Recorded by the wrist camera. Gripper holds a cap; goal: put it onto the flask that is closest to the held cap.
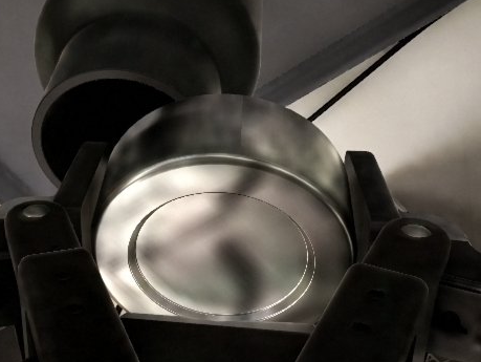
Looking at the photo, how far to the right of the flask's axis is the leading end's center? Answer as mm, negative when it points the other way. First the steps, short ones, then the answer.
Leading end at x=224, y=195, flask at x=121, y=149
Gap along the axis ≈ 20.9 mm
Pushed straight on, it lands at x=228, y=143
Its miss has a component of 104.5 px right
Scale that way ≈ 3.81 px/mm
Offset = 104.5 / 3.81 = 27.4 mm
So: 27.4
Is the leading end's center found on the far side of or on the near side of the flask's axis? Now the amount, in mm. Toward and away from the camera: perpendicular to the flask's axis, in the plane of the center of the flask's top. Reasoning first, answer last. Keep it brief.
Leading end at x=224, y=195, flask at x=121, y=149
Gap along the axis ≈ 20.9 mm
Pushed straight on, it lands at x=228, y=143
Its miss has a component of 25.1 px to the near side
Scale that way ≈ 3.06 px/mm
Offset = 25.1 / 3.06 = 8.2 mm
So: Near side, 8.2 mm
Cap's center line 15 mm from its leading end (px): x=221, y=238
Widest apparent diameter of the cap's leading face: 244 px
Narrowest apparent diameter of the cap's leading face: 186 px
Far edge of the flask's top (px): x=112, y=217
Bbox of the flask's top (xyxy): [31, 68, 213, 218]
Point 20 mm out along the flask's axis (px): x=108, y=197
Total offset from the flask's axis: 28.6 mm
